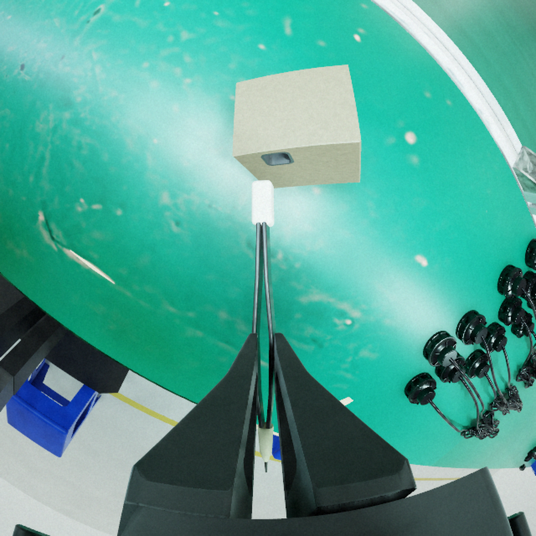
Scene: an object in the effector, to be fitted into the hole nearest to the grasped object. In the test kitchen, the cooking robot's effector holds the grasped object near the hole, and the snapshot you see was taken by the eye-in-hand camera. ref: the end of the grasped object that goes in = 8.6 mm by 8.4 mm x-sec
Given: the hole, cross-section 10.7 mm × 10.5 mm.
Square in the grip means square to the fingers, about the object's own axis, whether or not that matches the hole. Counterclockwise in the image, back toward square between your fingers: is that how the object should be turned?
No
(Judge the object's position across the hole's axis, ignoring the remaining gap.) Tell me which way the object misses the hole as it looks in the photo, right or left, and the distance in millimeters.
Left, 7 millimeters
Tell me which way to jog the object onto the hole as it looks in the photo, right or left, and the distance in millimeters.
Right, 7 millimeters
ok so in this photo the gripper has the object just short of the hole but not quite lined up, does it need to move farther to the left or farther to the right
farther to the right
